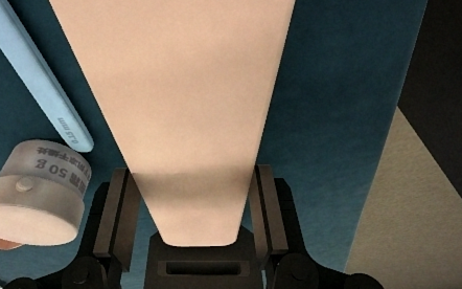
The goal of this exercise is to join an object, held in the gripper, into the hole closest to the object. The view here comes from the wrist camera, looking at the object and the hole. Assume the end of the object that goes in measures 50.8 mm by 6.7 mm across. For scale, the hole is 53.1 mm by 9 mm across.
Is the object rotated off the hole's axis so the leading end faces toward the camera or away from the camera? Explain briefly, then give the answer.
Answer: If it were straight, the object would be seen about 21° from end-on
It's seen about 18° from end-on
Its rear end leans 21 - 18 = 3° toward the camera, so its leading end points away from the camera
So: Away

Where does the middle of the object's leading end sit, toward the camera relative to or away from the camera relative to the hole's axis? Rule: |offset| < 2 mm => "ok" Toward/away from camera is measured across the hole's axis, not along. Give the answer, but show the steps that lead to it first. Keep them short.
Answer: Leading end at [200, 242], hole at [203, 268]
Gap along the axis ≈ 6.4 mm
Pushed straight in, it lands at [200, 245]
Its miss has a component of 22.9 px away from the camera
Scale that way ≈ 1.38 px/mm
Offset = 22.9 / 1.38 = 16.6 mm
So: Away
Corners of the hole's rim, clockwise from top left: [166, 262], [240, 261], [241, 274], [165, 275]
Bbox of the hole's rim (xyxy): [165, 261, 241, 275]
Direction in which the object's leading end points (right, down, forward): [0.03, 0.54, 0.84]
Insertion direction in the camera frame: [0.03, 0.60, 0.80]
